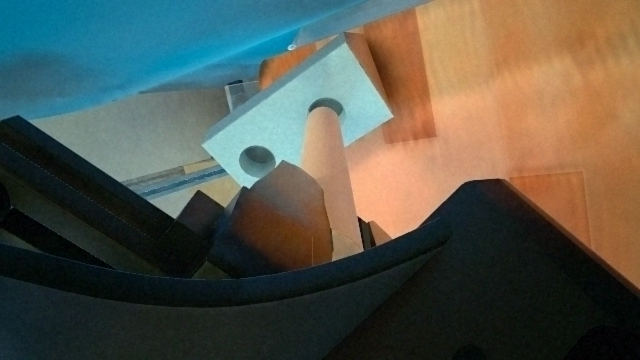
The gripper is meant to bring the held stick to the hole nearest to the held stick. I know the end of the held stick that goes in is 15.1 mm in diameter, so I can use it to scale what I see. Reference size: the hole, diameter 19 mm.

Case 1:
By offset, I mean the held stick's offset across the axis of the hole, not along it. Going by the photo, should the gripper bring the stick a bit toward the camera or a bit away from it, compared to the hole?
A bit away from the camera, 2 mm.
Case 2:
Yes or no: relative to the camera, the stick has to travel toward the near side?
No
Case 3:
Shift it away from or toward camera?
Away
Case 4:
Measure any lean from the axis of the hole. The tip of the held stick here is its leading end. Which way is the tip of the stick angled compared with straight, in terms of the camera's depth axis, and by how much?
Away from the camera, 10°
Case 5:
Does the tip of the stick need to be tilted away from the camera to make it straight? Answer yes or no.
no
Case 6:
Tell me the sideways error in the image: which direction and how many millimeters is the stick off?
Left, 2 mm
